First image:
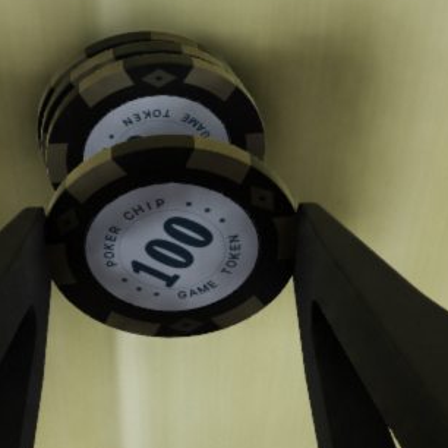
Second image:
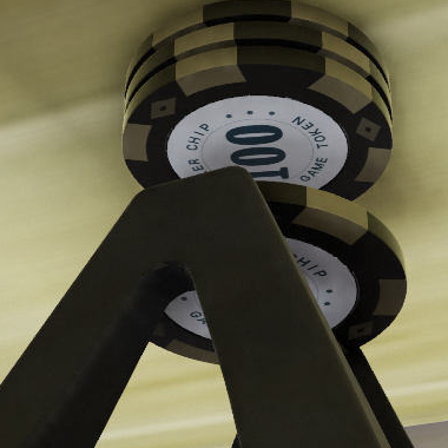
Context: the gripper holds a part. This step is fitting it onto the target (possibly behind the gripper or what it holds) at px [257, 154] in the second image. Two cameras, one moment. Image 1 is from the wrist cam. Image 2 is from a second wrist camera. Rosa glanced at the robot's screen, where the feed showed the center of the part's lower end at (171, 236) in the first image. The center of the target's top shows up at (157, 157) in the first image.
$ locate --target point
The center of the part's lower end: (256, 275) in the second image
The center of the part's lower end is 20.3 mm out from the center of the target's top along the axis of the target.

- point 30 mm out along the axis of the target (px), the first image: (179, 281)
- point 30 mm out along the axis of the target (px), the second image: (258, 340)
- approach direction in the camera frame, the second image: [-0.01, -0.82, 0.57]
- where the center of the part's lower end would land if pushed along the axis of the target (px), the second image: (256, 155)
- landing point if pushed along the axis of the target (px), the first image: (158, 159)

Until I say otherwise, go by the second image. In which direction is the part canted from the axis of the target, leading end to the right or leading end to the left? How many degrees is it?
1 deg right

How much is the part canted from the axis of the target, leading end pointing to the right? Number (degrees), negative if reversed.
1

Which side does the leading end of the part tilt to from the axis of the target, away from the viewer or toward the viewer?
away

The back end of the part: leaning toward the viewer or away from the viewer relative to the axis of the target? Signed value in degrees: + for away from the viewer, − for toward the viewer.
-6
